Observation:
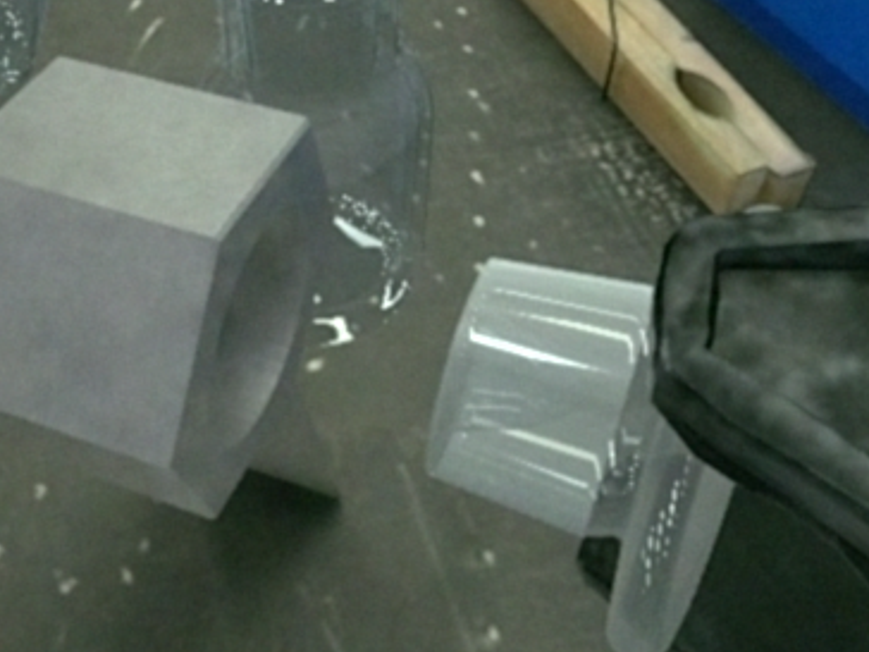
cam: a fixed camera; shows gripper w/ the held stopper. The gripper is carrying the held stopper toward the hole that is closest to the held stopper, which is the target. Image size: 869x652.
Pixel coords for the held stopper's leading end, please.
x=461, y=367
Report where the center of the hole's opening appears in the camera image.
x=261, y=328
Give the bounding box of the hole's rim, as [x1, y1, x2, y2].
[207, 205, 309, 449]
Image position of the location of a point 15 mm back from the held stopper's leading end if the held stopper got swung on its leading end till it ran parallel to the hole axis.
x=632, y=418
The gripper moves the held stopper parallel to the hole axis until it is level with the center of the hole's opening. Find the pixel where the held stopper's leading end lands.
x=214, y=293
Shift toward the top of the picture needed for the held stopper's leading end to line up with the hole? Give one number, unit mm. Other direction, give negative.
-2
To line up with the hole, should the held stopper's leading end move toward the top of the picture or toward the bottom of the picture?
down
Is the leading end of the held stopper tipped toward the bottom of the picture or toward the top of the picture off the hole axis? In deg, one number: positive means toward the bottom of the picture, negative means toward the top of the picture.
1
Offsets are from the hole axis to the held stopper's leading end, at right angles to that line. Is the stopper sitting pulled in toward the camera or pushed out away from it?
Pulled in toward the camera, 19 mm.
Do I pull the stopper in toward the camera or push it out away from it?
Push it out away from the camera, 19 mm.
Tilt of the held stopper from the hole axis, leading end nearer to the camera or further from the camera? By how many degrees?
0 degrees
